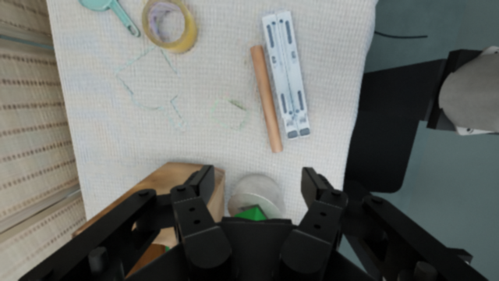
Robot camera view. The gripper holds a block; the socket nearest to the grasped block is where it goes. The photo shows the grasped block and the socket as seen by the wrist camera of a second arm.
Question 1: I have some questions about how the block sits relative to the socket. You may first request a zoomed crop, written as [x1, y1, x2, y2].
[210, 170, 310, 270]
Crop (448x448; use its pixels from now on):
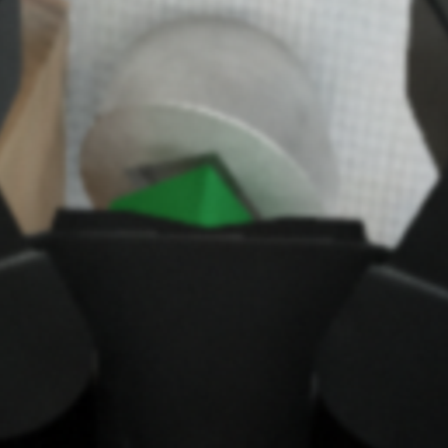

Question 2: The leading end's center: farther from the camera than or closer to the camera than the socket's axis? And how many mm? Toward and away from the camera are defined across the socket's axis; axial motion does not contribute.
Hard to tell from this view: probably between 8 mm closer and 4 mm farther. I'd look again from closer, or from another side.

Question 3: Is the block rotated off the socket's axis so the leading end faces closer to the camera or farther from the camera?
Farther

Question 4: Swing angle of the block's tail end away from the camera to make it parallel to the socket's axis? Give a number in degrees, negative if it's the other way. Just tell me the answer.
+5

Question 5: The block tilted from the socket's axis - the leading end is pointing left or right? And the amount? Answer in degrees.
10 degrees left

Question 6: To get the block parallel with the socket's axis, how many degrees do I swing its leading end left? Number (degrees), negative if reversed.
-10

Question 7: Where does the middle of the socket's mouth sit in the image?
(198, 204)

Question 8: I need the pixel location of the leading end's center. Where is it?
(191, 223)

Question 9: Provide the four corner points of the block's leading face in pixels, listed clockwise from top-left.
(109, 201), (209, 164), (274, 245), (176, 276)

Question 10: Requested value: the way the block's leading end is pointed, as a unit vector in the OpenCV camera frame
[0.16, -0.46, 0.87]

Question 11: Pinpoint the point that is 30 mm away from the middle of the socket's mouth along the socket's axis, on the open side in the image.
(179, 251)

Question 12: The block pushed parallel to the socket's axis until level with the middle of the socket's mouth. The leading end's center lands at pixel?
(200, 200)
